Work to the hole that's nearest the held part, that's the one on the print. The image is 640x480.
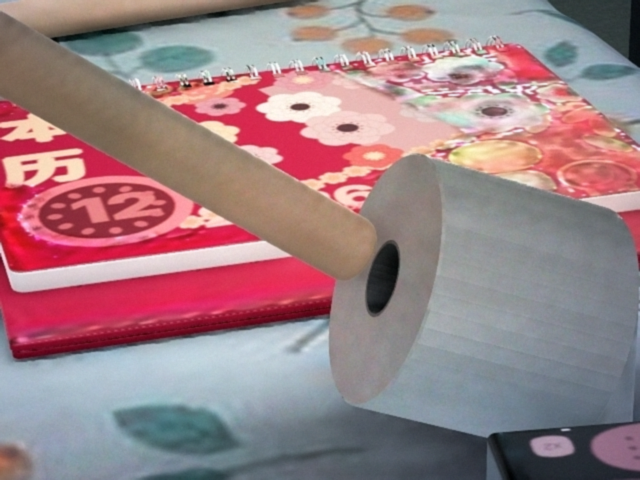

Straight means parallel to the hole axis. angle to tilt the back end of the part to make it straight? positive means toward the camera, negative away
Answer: -7°
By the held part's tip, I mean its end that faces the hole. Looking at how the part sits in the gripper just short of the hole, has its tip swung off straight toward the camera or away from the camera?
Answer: Its tip has swung 7° away from the camera.
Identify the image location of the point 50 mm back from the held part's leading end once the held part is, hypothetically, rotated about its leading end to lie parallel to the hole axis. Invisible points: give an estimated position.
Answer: (158, 202)
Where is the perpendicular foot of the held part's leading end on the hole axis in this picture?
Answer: (351, 270)
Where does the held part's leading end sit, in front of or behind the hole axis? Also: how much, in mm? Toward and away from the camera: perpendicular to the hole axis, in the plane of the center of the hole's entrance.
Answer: in front, 6.1 mm
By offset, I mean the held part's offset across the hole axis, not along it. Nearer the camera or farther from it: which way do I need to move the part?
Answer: Farther from it.
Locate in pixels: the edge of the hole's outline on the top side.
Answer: (391, 243)
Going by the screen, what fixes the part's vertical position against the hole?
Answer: Bring it lower
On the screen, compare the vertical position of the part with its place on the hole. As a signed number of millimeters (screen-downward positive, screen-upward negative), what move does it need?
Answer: +3.7 mm
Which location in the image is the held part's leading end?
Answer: (365, 257)
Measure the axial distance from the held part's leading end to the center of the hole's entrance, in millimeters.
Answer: 7.9 mm
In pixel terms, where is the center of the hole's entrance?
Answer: (382, 278)
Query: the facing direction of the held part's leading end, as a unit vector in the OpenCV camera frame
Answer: [0.79, 0.44, 0.43]
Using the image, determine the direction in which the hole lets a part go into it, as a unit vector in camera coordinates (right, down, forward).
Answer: [0.91, 0.24, 0.34]
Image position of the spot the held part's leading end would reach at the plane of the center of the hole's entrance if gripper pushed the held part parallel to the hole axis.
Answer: (396, 265)
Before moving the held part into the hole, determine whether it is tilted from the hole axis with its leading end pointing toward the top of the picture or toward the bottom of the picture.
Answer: down
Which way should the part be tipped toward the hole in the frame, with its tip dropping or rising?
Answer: rising
